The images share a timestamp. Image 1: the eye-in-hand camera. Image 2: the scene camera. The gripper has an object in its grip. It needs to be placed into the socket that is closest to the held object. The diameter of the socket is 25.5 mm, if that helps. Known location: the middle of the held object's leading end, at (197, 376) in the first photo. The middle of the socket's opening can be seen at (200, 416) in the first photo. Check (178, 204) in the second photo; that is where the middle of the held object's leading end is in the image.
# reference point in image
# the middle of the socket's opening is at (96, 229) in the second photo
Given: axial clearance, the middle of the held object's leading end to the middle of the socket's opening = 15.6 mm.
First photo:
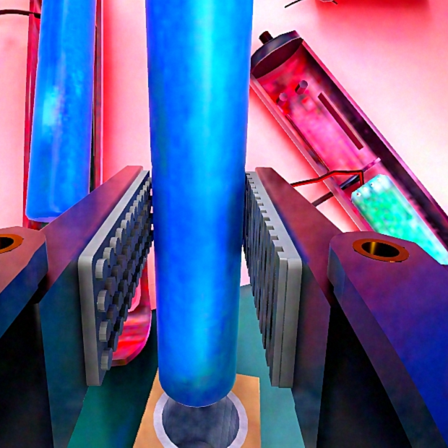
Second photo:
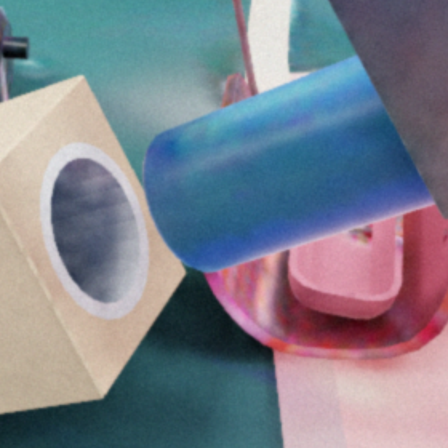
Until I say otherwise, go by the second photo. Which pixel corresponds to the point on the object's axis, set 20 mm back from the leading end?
(285, 167)

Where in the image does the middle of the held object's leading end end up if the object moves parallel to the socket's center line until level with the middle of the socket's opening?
(103, 223)

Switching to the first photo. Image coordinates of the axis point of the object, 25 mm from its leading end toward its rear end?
(197, 311)

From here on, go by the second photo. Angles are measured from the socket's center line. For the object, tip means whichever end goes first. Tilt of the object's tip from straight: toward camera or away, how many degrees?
Toward, 3°

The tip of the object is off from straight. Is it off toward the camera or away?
toward

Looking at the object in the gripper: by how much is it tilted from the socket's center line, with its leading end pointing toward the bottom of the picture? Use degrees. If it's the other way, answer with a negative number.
+5

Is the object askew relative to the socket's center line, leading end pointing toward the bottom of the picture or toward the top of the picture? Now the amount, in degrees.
5° down

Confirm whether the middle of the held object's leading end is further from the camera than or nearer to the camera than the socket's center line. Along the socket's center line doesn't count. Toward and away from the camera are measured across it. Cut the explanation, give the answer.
Further

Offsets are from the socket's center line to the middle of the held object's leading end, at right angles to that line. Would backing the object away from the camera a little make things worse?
Yes

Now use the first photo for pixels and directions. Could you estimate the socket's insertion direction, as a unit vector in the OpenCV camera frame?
[-0.09, 0.96, 0.27]

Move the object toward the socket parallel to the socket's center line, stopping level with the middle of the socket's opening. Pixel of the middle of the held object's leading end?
(193, 414)

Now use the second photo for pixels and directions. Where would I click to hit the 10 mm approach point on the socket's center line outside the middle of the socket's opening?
(144, 217)

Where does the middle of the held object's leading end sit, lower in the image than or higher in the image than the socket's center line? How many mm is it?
0.7 mm higher

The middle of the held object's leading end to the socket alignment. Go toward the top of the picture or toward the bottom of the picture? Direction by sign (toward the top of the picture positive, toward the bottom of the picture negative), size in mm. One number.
-0.7

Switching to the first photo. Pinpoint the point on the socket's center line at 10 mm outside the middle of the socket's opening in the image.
(203, 392)
